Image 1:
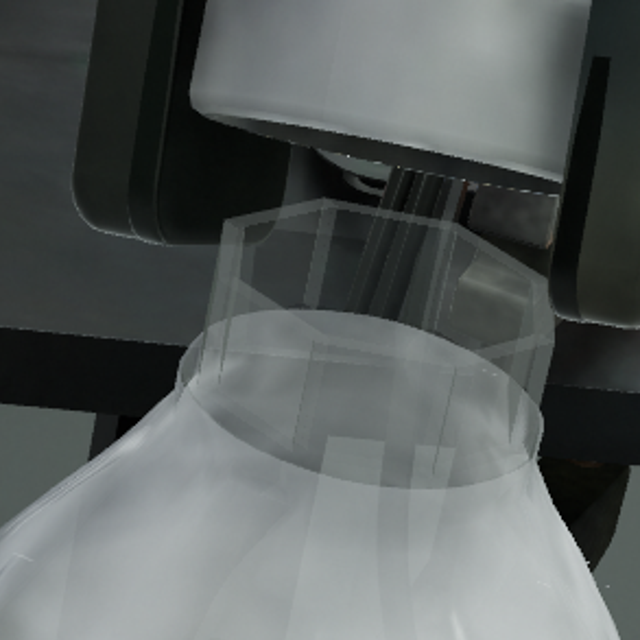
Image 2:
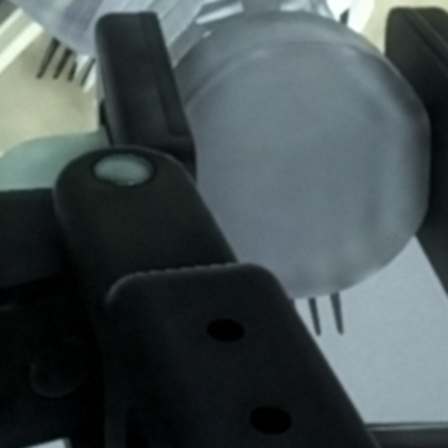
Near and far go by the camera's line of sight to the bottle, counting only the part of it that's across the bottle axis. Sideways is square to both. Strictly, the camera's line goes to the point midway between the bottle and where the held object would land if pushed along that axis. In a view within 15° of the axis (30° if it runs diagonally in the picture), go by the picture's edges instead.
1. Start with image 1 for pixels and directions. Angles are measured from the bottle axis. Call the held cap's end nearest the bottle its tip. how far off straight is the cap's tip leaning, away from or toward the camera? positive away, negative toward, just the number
-26°
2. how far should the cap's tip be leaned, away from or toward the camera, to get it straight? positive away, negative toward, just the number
+26°
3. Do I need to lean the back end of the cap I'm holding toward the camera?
Yes.
